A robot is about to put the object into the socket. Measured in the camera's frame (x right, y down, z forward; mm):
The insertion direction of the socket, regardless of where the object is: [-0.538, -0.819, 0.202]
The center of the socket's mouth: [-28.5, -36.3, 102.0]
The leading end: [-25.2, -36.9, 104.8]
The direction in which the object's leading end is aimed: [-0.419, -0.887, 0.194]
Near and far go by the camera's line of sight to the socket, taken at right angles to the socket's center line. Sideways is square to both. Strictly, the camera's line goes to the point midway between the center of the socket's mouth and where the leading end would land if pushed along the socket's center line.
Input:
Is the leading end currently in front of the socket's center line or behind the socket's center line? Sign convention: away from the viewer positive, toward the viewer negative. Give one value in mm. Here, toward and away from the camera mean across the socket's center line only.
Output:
3
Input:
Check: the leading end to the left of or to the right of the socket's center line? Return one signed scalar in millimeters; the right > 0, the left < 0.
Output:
3
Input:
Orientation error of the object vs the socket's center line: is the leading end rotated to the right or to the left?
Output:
right
